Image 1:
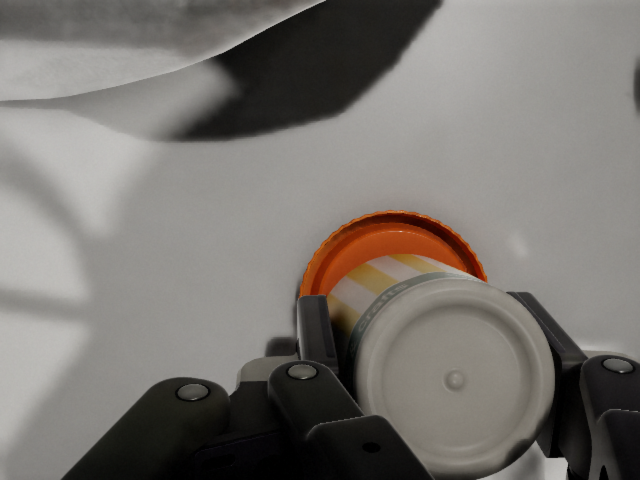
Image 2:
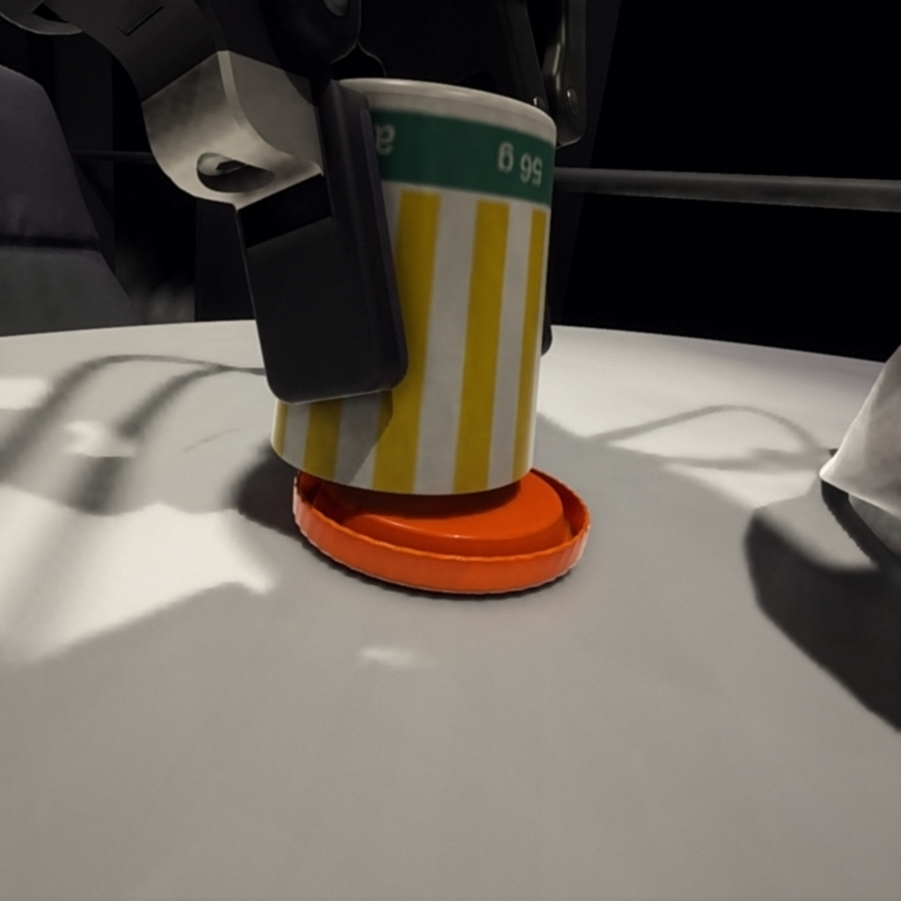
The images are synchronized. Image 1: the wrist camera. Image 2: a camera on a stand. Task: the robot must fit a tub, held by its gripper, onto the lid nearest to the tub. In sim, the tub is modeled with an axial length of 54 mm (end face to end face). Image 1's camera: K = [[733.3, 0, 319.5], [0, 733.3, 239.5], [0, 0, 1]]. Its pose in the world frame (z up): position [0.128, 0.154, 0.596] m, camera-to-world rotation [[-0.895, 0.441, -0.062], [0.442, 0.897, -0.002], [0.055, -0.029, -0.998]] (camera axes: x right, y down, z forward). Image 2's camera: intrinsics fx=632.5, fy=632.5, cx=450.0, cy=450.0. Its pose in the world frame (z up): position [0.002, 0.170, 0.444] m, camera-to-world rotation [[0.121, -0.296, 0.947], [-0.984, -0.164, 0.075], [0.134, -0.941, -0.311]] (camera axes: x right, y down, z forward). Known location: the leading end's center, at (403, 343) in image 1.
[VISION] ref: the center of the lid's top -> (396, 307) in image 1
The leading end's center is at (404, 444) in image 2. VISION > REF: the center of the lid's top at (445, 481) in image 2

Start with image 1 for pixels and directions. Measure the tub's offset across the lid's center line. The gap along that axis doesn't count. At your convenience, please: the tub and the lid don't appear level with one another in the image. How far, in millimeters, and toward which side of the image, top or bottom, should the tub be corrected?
Toward the top, 9.0 mm

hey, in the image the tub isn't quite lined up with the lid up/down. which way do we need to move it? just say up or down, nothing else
up

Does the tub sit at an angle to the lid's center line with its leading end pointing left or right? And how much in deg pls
1° left

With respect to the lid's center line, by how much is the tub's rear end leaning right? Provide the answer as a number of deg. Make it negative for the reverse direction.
+1

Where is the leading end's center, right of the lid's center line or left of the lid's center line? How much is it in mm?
1.0 mm right

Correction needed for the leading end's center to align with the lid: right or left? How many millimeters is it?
1.0 mm left

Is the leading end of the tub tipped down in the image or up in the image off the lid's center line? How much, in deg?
1° up
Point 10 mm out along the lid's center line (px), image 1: (402, 310)
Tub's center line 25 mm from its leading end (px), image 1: (424, 358)
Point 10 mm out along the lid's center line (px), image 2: (452, 428)
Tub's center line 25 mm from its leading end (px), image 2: (417, 303)
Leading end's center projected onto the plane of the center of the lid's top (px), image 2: (401, 468)
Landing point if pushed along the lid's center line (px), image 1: (400, 341)
